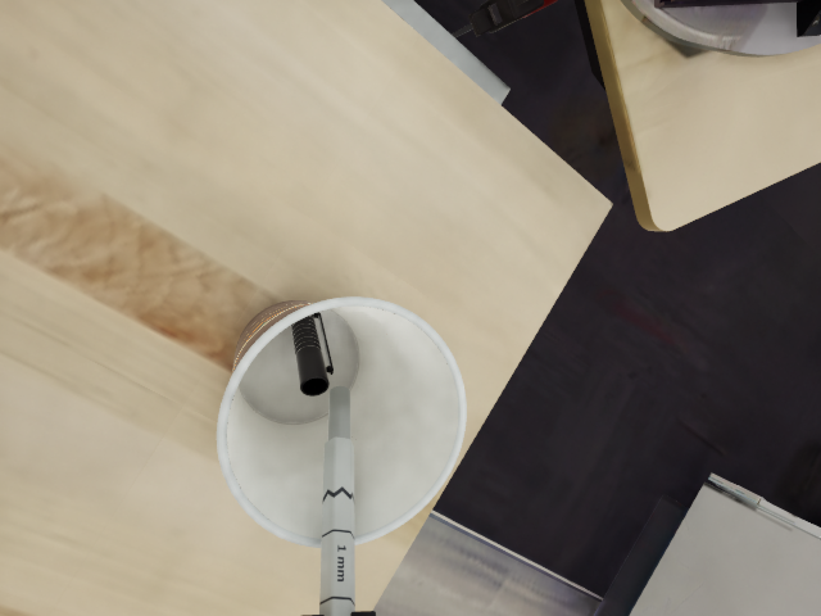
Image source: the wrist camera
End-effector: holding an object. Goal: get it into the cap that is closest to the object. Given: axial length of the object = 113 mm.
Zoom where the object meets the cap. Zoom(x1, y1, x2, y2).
zoom(270, 330, 400, 460)
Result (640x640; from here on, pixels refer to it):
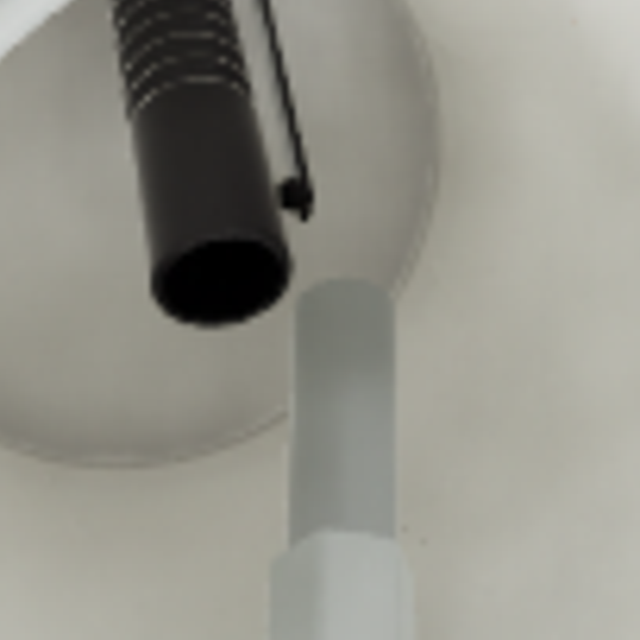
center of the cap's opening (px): [223, 280]
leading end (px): [344, 313]
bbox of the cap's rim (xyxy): [163, 238, 281, 321]
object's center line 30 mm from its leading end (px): [341, 607]
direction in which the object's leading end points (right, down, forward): [-0.08, -0.65, 0.76]
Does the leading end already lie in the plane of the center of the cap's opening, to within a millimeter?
no
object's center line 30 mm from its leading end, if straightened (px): [410, 601]
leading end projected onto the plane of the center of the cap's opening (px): [332, 259]
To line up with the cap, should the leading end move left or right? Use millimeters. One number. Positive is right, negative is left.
-9.5
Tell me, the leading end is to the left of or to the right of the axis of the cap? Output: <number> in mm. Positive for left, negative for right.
-9.5
